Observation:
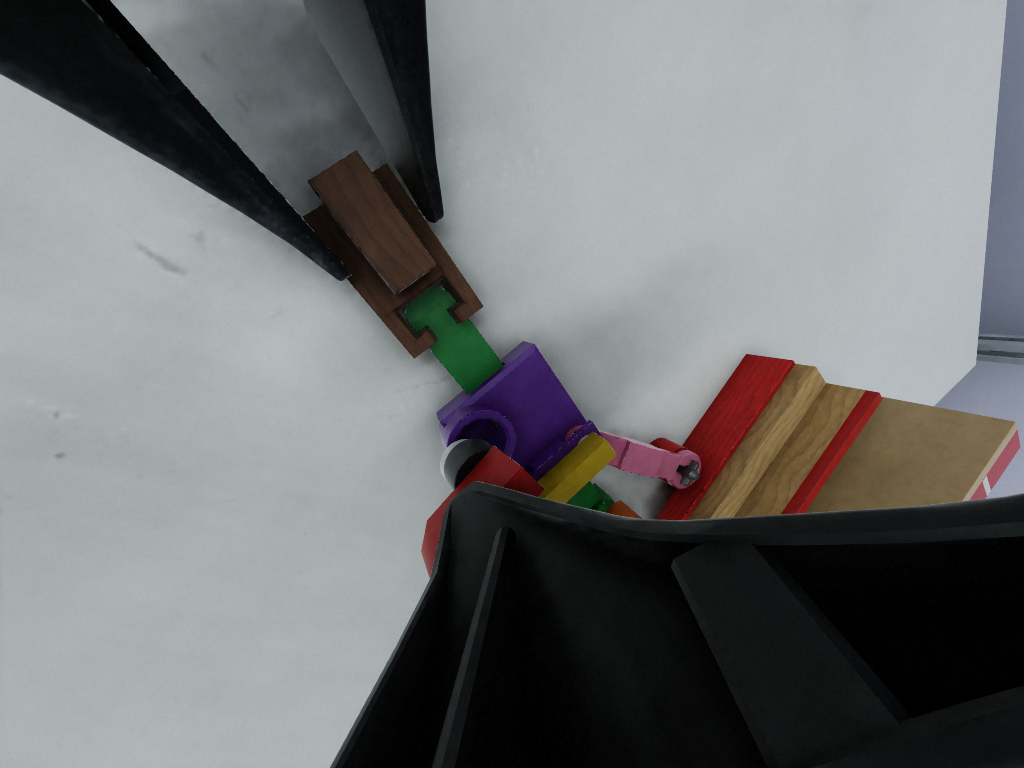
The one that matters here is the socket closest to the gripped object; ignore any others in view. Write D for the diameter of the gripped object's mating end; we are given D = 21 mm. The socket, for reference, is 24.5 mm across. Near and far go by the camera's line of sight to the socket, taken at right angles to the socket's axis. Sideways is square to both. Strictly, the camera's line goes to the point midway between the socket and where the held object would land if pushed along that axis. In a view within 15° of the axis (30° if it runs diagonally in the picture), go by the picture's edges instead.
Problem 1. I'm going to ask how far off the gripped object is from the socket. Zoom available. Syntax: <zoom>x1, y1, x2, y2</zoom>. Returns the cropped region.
<zoom>360, 410, 540, 590</zoom>
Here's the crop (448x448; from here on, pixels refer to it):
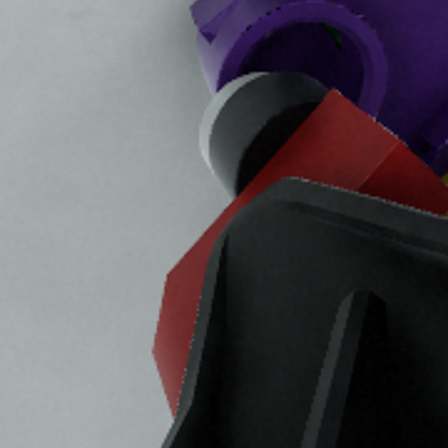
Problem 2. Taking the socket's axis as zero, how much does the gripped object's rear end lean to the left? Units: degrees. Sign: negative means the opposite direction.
-8
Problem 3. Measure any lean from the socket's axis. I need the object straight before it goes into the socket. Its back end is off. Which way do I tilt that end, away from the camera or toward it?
Away from the camera.
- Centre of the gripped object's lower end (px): (253, 124)
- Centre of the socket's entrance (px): (305, 85)
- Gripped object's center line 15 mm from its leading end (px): (280, 155)
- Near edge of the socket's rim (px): (276, 29)
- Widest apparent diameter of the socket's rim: 140 px
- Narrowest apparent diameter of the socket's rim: 122 px
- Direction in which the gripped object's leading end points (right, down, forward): [-0.44, -0.13, 0.89]
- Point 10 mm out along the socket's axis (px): (320, 107)
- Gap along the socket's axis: 3.6 mm
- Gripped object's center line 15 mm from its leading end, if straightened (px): (271, 164)
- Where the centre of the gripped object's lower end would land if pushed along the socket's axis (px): (249, 116)
